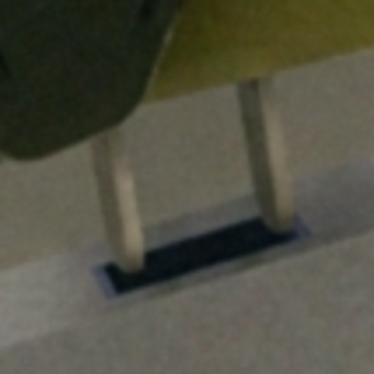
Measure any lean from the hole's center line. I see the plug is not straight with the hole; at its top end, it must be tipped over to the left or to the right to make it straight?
It must be tipped to the left.
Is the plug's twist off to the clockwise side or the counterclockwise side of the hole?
counterclockwise
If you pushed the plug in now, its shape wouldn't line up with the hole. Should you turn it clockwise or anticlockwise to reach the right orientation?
Turn it clockwise.
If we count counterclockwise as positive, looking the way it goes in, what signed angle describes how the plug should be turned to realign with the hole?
-7°
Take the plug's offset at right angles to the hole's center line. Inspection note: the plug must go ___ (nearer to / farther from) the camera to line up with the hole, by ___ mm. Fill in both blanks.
Farther from, 2 mm
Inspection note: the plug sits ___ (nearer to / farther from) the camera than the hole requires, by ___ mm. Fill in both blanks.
Nearer to, 2 mm
